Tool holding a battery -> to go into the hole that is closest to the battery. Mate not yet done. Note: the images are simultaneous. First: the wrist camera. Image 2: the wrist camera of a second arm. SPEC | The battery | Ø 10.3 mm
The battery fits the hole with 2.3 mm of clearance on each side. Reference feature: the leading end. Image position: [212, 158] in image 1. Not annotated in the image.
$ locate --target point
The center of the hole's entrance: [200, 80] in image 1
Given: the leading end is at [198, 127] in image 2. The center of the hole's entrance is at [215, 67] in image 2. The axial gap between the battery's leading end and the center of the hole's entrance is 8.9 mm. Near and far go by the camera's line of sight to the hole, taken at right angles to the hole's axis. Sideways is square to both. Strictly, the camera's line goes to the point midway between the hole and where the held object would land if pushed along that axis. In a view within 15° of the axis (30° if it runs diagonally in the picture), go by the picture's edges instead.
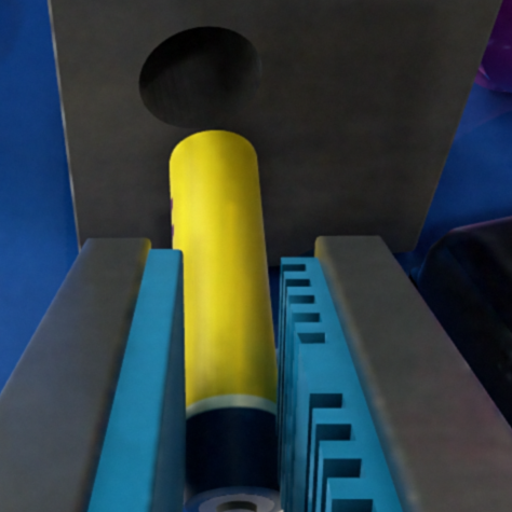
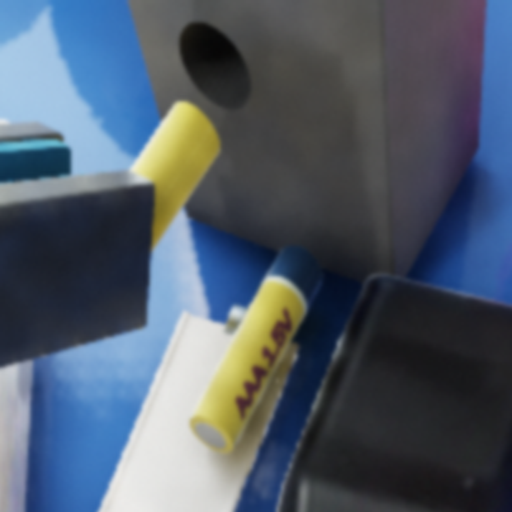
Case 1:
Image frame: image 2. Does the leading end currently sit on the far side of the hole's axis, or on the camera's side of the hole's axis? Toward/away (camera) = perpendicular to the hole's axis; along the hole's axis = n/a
Far side

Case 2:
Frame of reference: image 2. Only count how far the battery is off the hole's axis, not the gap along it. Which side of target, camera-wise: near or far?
Far.

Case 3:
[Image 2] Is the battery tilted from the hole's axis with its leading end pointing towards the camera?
Yes

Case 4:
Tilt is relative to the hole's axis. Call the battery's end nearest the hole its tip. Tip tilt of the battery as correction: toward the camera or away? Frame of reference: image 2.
As correction, the tip should be tilted 7.6° away from the camera.

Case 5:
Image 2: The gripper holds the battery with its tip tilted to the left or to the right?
The tip is tilted to the right.

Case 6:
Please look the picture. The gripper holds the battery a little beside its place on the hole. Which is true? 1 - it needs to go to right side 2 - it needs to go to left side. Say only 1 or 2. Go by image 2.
2

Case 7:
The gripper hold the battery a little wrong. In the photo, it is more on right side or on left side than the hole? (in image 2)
Right side

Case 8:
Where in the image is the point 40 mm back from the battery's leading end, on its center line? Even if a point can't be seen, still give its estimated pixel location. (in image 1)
[234, 474]

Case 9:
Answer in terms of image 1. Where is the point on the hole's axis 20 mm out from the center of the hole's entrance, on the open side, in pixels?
[229, 203]

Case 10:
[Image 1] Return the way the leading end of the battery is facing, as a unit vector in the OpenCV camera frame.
[-0.03, -0.89, 0.46]

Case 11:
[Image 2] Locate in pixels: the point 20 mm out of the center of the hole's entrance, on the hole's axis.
[162, 152]

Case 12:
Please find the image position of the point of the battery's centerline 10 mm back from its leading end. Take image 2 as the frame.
[168, 171]

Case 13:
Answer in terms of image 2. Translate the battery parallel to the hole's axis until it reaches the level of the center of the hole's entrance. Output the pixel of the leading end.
[220, 90]

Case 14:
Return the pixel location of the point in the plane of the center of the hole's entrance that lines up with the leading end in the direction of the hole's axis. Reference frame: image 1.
[201, 107]
